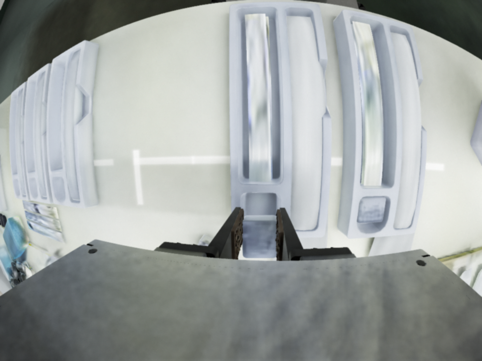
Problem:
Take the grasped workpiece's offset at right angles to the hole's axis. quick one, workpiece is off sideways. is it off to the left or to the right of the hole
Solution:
to the right
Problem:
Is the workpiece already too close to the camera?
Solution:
No
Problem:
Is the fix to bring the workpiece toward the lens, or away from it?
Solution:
Toward the lens, 11.1 mm.
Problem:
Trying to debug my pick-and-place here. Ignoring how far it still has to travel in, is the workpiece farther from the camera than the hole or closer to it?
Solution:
Farther
